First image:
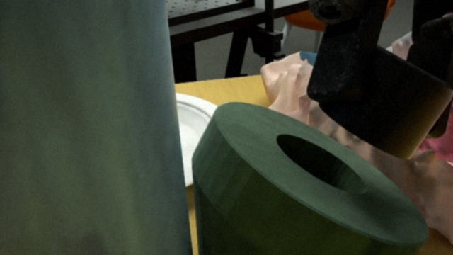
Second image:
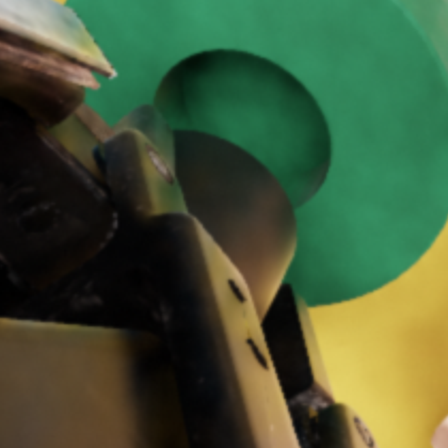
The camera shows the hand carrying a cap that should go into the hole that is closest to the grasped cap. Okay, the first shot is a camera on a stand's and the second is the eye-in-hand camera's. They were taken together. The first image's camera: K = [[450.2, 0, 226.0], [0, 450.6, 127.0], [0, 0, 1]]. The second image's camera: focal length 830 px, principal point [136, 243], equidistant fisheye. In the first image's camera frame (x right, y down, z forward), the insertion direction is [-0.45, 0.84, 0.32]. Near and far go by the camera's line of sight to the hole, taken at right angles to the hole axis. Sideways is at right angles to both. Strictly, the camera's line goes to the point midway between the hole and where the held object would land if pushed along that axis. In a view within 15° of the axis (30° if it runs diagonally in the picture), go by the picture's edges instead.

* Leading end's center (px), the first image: [363, 129]
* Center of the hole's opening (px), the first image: [321, 162]
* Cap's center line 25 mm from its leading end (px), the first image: [404, 69]
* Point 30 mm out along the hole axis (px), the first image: [364, 93]
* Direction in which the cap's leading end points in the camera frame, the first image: [-0.47, 0.83, 0.31]
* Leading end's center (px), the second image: [201, 215]
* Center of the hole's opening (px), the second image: [238, 137]
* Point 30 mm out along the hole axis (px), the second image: [180, 222]
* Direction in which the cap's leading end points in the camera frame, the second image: [0.42, -0.60, 0.68]
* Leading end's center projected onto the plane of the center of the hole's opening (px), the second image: [235, 163]
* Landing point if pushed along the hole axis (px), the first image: [336, 171]
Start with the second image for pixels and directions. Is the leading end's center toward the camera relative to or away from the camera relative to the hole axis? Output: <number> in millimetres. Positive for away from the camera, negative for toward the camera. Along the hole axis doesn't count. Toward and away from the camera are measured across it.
6.1
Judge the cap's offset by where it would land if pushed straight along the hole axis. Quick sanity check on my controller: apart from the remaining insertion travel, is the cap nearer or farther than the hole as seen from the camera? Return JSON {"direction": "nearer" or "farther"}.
{"direction": "farther"}
